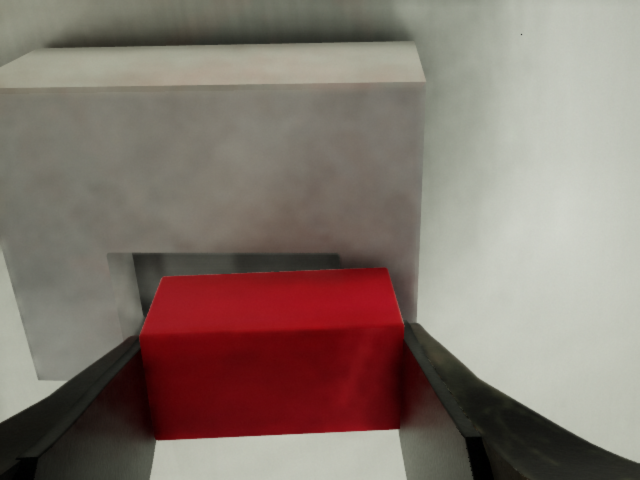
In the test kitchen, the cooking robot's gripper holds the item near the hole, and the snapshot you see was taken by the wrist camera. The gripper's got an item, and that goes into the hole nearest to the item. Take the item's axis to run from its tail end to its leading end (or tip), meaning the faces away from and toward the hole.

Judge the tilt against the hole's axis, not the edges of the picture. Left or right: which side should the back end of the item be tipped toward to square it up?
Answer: Left

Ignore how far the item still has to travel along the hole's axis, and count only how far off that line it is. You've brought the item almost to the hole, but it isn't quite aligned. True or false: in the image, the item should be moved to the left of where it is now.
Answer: True

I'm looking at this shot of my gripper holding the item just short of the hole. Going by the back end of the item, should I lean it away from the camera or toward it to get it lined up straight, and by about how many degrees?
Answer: Away from the camera, 5.4°

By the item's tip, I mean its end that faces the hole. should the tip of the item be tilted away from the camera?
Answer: no
